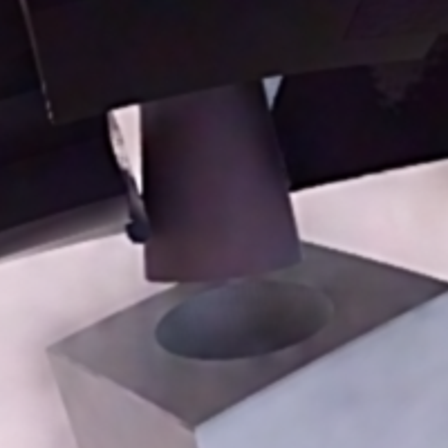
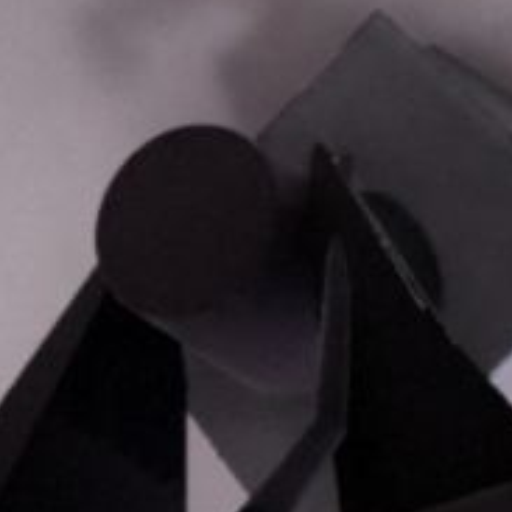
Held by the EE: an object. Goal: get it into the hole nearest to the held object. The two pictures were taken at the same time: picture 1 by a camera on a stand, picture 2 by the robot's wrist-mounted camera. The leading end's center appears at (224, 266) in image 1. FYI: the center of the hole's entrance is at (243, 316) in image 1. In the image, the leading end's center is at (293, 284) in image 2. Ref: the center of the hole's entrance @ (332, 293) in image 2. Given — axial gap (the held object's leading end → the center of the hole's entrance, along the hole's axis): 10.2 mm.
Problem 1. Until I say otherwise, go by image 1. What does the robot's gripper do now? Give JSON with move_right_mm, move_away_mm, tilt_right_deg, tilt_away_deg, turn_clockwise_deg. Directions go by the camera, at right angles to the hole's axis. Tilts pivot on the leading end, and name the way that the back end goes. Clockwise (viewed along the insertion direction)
{"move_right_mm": 1.9, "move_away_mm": -1.7, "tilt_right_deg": -3, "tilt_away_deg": -12, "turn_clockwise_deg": 0}

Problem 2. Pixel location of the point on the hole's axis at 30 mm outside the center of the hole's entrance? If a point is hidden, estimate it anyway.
(216, 164)

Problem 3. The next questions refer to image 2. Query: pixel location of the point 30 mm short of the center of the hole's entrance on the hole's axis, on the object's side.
(248, 298)

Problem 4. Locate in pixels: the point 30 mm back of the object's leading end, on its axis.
(201, 228)

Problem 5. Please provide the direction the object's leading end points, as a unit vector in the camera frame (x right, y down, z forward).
[0.29, 0.42, 0.86]

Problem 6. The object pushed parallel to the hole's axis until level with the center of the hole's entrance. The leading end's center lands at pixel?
(318, 283)

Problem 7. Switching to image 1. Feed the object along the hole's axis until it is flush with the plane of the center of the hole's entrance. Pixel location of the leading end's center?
(232, 314)
